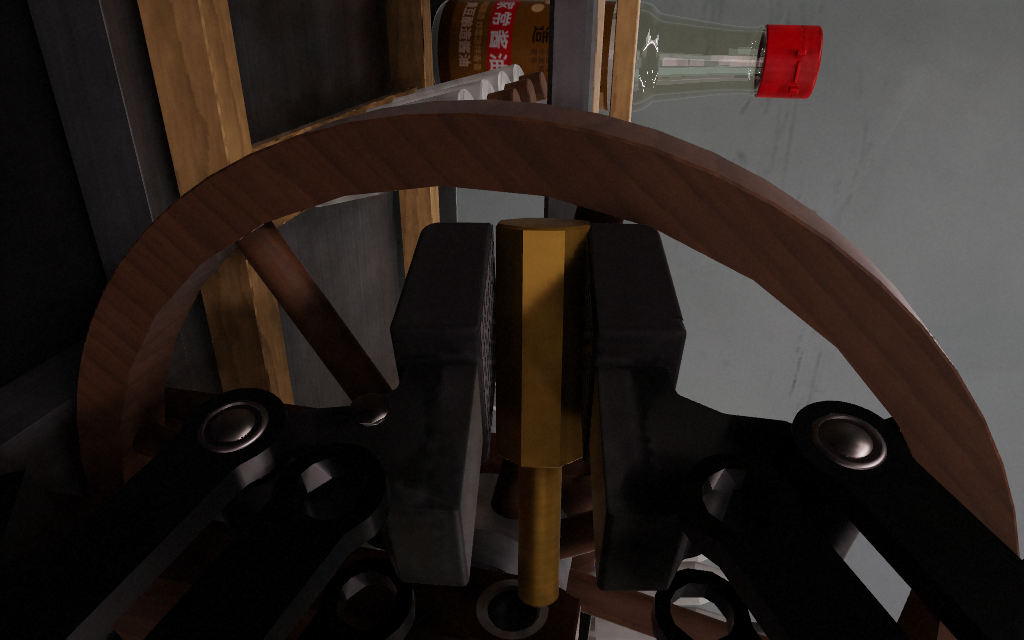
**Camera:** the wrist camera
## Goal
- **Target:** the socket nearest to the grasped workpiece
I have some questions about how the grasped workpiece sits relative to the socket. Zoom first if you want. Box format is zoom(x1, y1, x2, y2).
zoom(340, 290, 690, 640)
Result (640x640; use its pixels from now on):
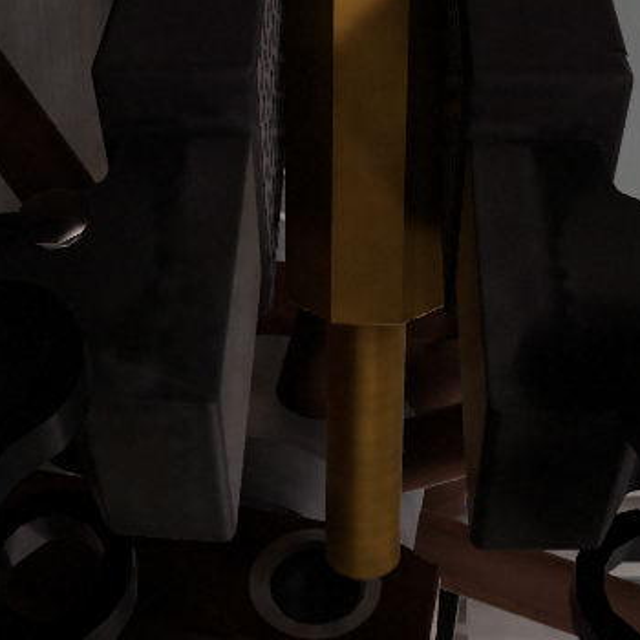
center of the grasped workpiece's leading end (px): (362, 565)
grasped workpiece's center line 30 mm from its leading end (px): (369, 139)
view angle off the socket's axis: 40.7°
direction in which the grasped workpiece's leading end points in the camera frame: [0.00, 0.97, 0.25]
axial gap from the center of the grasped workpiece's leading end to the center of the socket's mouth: 2 mm
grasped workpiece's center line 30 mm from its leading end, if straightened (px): (360, 184)
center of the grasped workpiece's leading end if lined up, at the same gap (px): (314, 562)
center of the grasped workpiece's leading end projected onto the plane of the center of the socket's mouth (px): (362, 585)

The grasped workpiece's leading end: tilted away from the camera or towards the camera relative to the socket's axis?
towards

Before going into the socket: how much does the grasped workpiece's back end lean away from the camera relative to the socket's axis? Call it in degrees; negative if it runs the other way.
11.8

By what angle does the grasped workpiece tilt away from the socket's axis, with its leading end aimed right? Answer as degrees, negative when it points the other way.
-1.4

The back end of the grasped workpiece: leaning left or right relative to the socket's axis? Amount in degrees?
right, 1.4°
